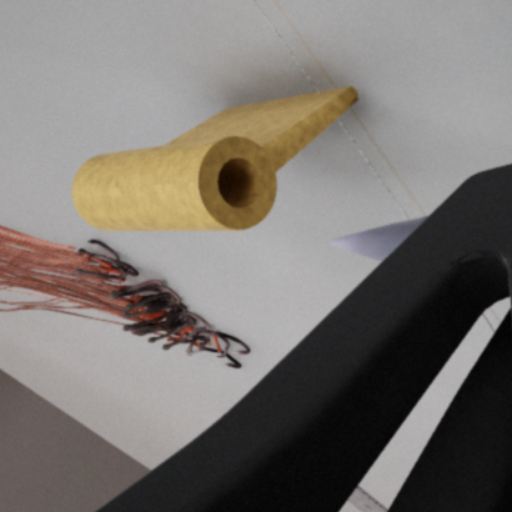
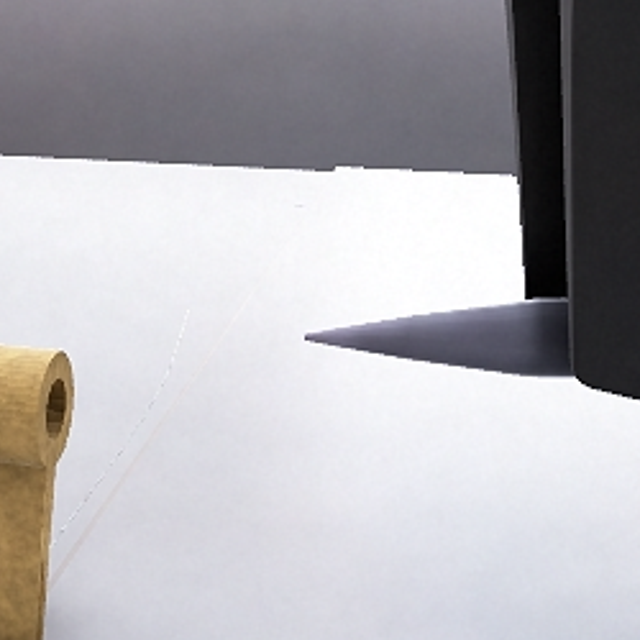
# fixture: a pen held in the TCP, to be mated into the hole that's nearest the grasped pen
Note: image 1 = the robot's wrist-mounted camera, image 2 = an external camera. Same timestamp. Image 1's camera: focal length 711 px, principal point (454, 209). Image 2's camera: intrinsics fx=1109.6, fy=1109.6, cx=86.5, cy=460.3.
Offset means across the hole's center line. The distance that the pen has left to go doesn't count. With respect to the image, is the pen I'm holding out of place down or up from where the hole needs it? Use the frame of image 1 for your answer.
down

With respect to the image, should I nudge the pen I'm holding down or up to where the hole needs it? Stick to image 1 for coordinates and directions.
up

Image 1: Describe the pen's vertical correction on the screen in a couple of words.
Move it up

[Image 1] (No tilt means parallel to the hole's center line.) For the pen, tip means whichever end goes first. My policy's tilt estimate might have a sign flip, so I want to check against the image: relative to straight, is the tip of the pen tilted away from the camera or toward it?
The tip is tilted away from the camera.

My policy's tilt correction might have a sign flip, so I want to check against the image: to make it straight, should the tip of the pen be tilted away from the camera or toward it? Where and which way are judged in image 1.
The tip should be tilted toward the camera.

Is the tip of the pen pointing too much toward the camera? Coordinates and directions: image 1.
No

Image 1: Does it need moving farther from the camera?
Yes.
